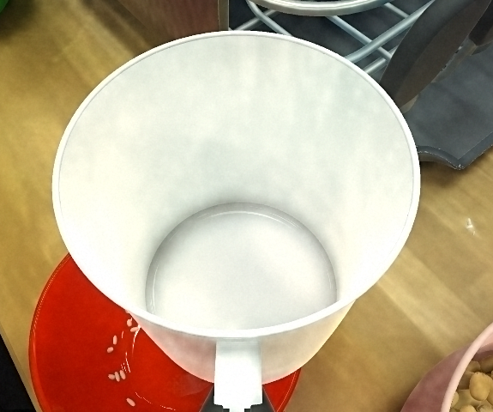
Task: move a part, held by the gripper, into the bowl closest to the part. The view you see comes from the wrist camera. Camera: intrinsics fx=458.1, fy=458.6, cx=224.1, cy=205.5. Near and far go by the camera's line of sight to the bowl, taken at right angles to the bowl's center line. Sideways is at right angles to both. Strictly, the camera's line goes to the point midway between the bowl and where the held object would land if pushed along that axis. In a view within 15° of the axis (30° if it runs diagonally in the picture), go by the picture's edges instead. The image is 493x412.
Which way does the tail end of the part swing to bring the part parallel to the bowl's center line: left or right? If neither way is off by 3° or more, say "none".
none
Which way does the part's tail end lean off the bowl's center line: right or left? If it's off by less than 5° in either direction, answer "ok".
ok
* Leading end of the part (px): (240, 287)
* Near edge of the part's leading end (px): (279, 377)
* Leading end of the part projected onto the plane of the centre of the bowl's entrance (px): (242, 309)
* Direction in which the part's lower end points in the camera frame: [0.05, 0.49, 0.87]
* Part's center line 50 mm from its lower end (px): (236, 222)
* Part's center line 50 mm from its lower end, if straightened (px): (233, 223)
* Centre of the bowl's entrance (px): (166, 324)
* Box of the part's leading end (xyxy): [148, 207, 333, 384]
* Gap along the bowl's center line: 27.4 mm
